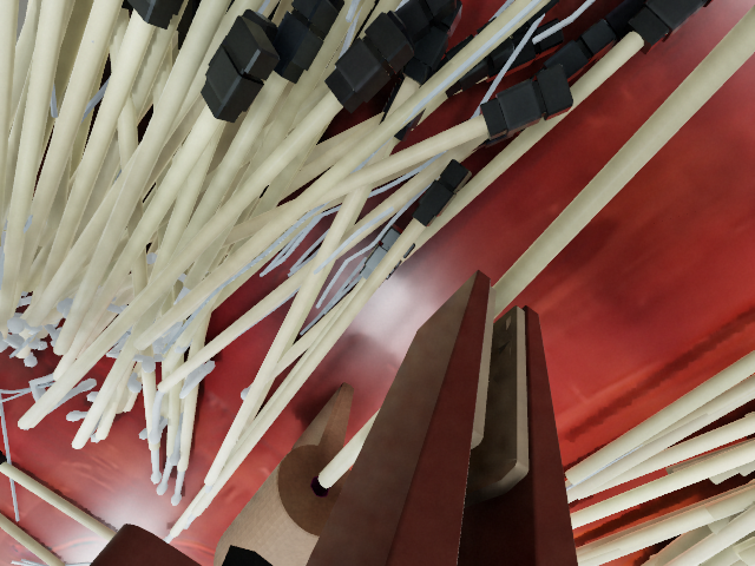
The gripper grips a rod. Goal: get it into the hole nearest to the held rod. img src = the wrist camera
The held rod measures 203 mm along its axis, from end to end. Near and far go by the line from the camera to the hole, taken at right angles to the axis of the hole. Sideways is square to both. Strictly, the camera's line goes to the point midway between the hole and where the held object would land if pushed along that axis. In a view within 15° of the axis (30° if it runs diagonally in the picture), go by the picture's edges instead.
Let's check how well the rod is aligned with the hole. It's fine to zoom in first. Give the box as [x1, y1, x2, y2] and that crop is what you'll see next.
[260, 430, 380, 550]
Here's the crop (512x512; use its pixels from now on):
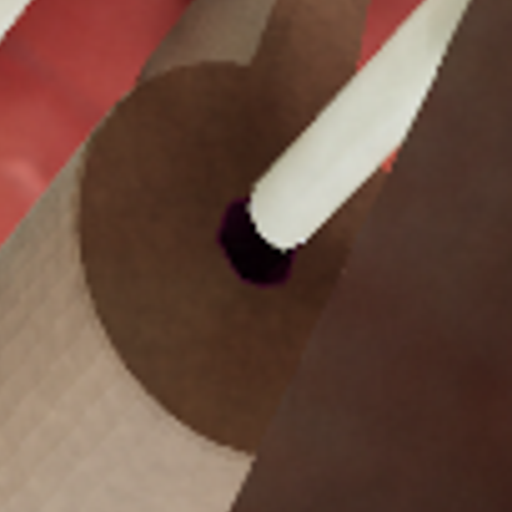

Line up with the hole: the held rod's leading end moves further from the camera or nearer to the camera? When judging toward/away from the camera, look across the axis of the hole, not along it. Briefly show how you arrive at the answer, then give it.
Leading end at [280, 212], hole at [257, 241]
Gap along the axis ≈ 6.8 mm
Pushed straight in, it lands at [234, 264]
Its miss has a component of 32.7 px nearer to the camera
Scale that way ≈ 11.63 px/mm
Offset = 32.7 / 11.63 = 2.8 mm
Answer: Further

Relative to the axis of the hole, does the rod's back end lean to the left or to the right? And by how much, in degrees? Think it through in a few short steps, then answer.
Leading end at [280, 212]
10 mm back along its center line: [353, 135]
If it were straight, that would be at [352, 132]
The difference has a component of 2.6 px to the right
At about 15.11 px/mm, that's 2.6 / 15.11 = 0.2 mm
Its back end leans asin(0.2 / 10) = 1° that way, so its leading end points to the left
Answer: Right, 1 degree

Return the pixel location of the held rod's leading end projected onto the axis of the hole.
[303, 191]
